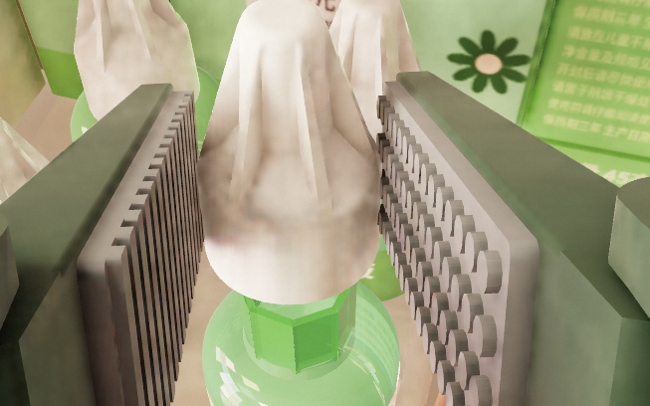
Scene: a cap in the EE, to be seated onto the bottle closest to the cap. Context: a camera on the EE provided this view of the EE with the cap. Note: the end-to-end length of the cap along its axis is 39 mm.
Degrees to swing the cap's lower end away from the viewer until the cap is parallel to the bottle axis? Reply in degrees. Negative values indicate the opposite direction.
5
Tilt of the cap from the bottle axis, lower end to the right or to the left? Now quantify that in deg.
1° left
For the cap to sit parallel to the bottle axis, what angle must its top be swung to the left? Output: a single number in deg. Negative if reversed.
1
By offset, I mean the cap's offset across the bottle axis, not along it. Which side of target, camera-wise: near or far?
Near.
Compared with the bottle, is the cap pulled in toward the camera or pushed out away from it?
Pulled in
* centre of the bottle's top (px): (295, 274)
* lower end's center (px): (291, 237)
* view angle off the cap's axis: 43°
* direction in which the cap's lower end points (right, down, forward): [0.06, 0.61, 0.79]
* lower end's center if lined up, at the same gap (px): (291, 211)
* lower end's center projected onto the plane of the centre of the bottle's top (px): (295, 300)
